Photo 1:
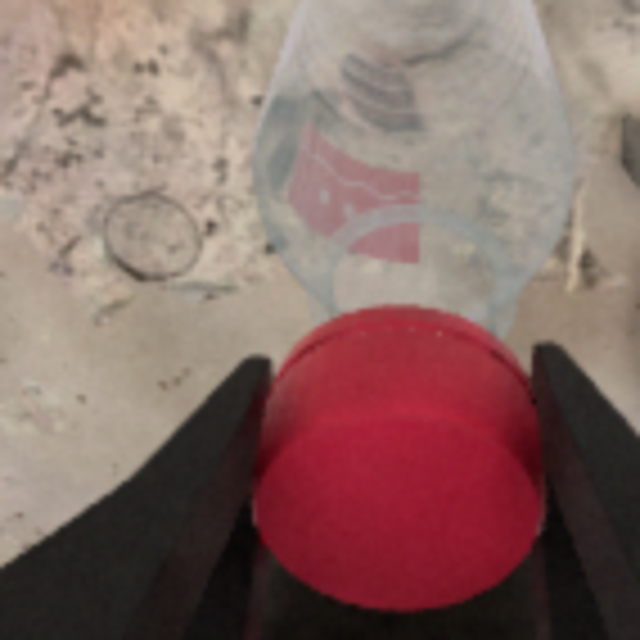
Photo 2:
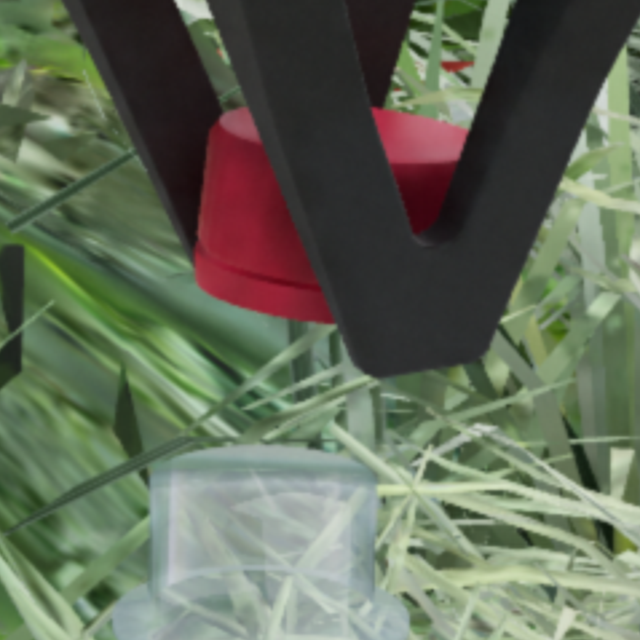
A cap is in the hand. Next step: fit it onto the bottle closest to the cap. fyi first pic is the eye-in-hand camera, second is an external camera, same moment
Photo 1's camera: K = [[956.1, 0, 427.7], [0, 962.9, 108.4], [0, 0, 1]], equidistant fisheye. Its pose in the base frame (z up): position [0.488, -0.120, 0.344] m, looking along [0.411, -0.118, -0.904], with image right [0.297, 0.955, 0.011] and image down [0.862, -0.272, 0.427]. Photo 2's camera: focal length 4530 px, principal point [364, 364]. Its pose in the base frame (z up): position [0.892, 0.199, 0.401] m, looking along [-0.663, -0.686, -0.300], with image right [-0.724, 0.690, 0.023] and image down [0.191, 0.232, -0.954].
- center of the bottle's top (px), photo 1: [413, 365]
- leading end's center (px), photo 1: [401, 417]
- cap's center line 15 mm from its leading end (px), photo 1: [397, 503]
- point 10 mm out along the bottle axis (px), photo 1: [412, 413]
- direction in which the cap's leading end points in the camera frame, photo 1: [0.00, -0.35, 0.94]
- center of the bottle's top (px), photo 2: [263, 480]
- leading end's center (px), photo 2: [338, 290]
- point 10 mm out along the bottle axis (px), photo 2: [264, 394]
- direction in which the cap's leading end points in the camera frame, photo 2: [-0.10, 0.96, 0.25]
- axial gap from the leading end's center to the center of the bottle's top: 20.4 mm
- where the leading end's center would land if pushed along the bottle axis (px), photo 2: [334, 467]
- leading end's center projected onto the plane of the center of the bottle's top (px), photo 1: [403, 313]

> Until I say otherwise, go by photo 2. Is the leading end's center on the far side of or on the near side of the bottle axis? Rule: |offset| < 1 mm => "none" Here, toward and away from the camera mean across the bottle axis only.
far side

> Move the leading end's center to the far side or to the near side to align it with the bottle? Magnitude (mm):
near side, 5.2 mm

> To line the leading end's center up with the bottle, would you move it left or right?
left

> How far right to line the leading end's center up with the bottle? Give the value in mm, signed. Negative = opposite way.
-7.9

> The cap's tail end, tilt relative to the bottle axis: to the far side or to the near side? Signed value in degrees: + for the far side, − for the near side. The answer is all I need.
3.0

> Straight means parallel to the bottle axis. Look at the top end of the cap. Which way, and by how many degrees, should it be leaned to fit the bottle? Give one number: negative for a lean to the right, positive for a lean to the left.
+4.2°

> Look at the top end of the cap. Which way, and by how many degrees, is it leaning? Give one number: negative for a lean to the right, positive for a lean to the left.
-4.2°

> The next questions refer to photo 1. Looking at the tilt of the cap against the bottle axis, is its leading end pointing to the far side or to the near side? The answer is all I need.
far side

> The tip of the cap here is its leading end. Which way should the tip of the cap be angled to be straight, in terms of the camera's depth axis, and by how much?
Toward the camera, 5.1°
